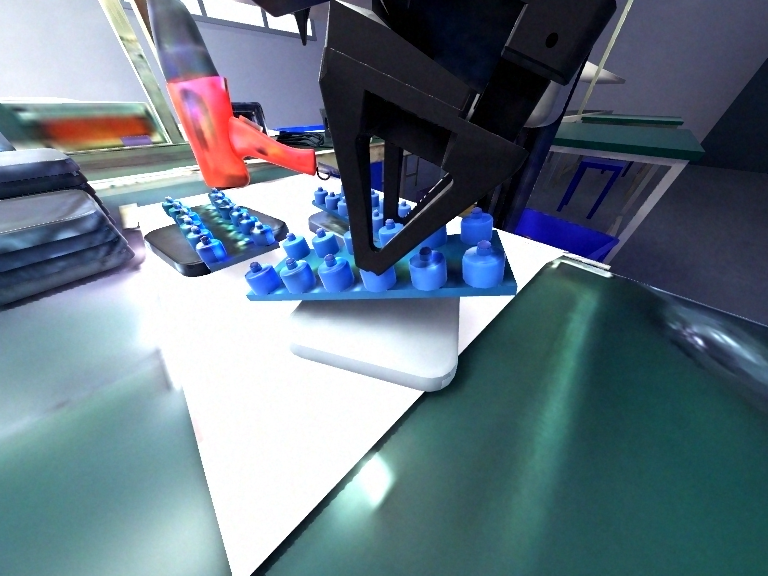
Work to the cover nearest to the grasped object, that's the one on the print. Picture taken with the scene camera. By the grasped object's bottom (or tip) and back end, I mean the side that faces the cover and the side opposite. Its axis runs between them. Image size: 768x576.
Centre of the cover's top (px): (383, 295)
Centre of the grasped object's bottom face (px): (371, 270)
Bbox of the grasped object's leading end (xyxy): [249, 237, 516, 301]
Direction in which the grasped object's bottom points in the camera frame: [0.22, 0.78, 0.58]
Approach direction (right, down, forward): [-0.01, 0.76, 0.65]
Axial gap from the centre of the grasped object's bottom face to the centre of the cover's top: 24 mm
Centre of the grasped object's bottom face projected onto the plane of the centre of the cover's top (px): (372, 295)

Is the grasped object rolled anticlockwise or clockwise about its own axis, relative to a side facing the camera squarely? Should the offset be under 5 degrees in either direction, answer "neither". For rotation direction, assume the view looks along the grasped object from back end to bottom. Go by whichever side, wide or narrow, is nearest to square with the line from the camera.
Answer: Clockwise

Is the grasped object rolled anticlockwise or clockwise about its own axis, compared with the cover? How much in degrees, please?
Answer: 3.1 degrees anticlockwise

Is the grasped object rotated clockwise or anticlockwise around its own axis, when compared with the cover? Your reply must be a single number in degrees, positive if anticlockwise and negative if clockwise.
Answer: 3.1

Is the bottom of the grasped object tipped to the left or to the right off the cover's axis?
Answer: Right

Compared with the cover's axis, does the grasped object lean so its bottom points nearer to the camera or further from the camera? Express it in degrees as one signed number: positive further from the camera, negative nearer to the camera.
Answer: -4.0
